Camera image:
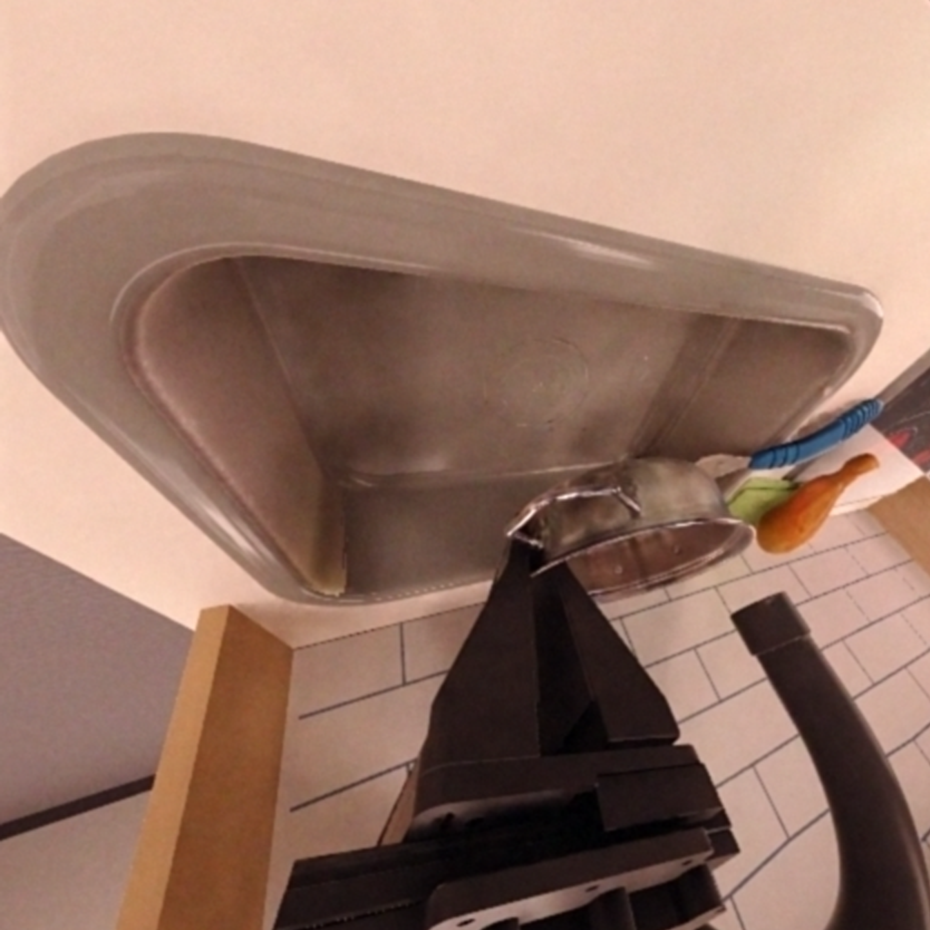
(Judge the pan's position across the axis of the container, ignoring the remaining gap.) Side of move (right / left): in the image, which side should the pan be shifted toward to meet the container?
Left

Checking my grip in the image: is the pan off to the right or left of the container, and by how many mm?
Right, 9.7 mm

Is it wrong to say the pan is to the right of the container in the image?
No

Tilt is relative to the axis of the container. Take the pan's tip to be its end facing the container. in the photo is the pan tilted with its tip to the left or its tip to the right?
right

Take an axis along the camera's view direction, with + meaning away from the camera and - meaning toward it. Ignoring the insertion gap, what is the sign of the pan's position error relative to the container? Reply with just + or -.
+

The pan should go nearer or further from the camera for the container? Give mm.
Nearer, 15.5 mm.

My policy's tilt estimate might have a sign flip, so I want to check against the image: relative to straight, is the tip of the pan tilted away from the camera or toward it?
The tip is tilted toward the camera.

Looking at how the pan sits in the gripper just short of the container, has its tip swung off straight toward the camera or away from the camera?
Its tip has swung 2° toward the camera.

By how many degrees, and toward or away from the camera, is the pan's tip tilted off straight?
2 degrees, toward the camera.
